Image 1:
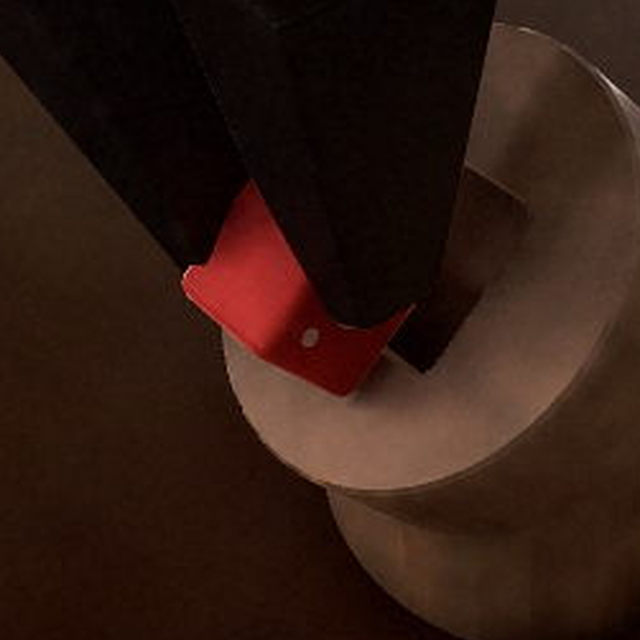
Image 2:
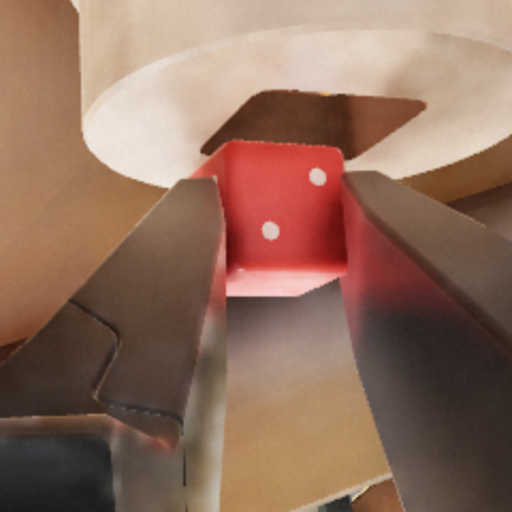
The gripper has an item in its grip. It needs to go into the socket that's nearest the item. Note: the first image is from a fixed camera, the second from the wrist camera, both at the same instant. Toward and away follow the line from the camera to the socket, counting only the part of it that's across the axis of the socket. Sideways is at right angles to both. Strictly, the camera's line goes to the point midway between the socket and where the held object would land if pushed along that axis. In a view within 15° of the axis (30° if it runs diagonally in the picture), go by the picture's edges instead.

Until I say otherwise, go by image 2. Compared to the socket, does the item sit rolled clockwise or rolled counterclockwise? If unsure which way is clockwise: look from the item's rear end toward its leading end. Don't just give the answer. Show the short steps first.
Across its leading end, its midline runs from (201, 156) to (317, 163)
Matched to the socket, that would run from (200, 157) to (318, 163)
So it's rolled about 2° clockwise
Final answer: Clockwise
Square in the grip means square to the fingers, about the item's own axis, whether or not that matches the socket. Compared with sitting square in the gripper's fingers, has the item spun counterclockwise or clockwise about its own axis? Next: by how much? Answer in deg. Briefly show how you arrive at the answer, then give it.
Across its leading end, its midline runs from (201, 156) to (317, 163)
Square in the fingers, that would run from (197, 163) to (323, 156)
So it's rolled about 20° clockwise
Final answer: Clockwise, 20°
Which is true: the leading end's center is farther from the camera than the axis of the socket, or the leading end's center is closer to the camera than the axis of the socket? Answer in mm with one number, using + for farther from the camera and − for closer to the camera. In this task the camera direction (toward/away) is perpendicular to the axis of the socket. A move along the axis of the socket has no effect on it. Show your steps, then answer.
Image 2: leading end at (260, 160), socket at (308, 129)
Image 1: leading end at (350, 308), socket at (416, 251)
Let g be the gap along the axis, d the offset away from image 2's camera, and s the offset to the right in image 2
s ≈ -5.4 mm
In image 2 it looks 2.8 mm out along the axis: 0.94 g + 0.34 d + 0.01 s = 2.8
In image 1 it looks 7.9 mm across the axis (down is positive): 0.92 d - 0.4 s = 7.9
Solving: g = 0.8 mm, d = 6.2 mm
Final answer: 6.2
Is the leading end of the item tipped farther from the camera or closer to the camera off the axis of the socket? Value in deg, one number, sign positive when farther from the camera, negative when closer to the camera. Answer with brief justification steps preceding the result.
Leading end at (260, 160)
10 mm back along its center line: (268, 247)
If it were straight, that would be at (268, 247)
The difference has a component of 0.1 px farther from the camera
At about 2.2 px/mm, that's 0.1 / 2.2 = 0.0 mm
Its rear end leans asin(0.0 / 10) = 0° that way
Final answer: 0
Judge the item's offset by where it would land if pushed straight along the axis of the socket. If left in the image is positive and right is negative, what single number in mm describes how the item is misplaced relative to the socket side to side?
+5.4 mm
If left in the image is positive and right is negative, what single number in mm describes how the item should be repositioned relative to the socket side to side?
-5.4 mm
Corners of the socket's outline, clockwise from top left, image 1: (410, 125), (540, 208), (422, 383), (299, 290)
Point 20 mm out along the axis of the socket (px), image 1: (285, 167)
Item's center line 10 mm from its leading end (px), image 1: (285, 271)
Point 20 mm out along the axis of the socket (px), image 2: (328, 320)
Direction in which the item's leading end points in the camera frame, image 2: [-0.05, -0.95, 0.31]
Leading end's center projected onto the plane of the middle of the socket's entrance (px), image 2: (260, 154)
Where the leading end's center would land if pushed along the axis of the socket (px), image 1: (354, 311)
